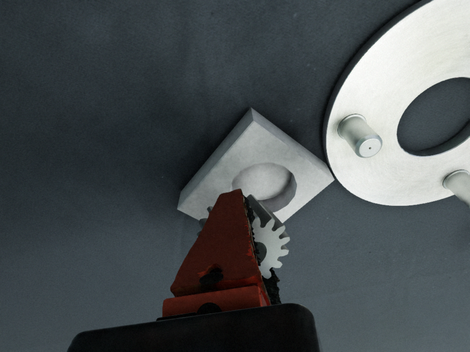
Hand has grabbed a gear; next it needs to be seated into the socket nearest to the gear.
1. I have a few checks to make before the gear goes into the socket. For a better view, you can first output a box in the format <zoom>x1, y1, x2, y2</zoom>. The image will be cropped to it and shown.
<zoom>110, 80, 350, 320</zoom>
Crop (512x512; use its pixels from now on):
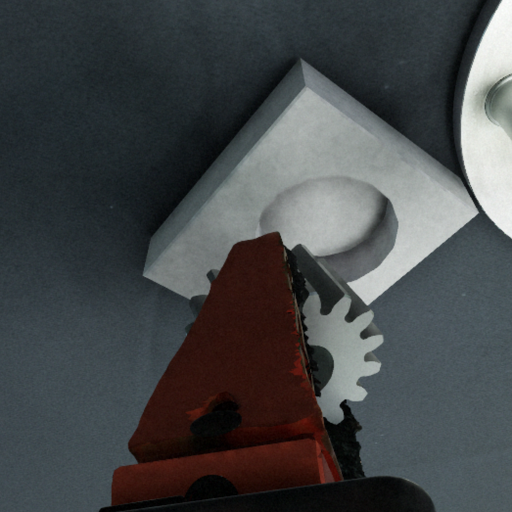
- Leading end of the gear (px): (263, 312)
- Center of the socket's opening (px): (326, 234)
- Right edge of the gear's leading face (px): (336, 289)
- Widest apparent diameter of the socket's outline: 142 px
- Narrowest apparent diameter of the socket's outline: 110 px
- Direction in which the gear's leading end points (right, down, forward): [-0.35, -0.39, 0.85]
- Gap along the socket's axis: 30.1 mm
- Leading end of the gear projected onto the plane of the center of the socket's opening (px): (261, 240)
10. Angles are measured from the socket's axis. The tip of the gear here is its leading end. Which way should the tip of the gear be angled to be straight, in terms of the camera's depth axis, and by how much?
Toward the camera, 9.1°
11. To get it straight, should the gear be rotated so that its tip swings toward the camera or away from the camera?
Toward the camera
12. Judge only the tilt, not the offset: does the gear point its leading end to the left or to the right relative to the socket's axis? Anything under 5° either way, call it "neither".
Left
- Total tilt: 22.0°
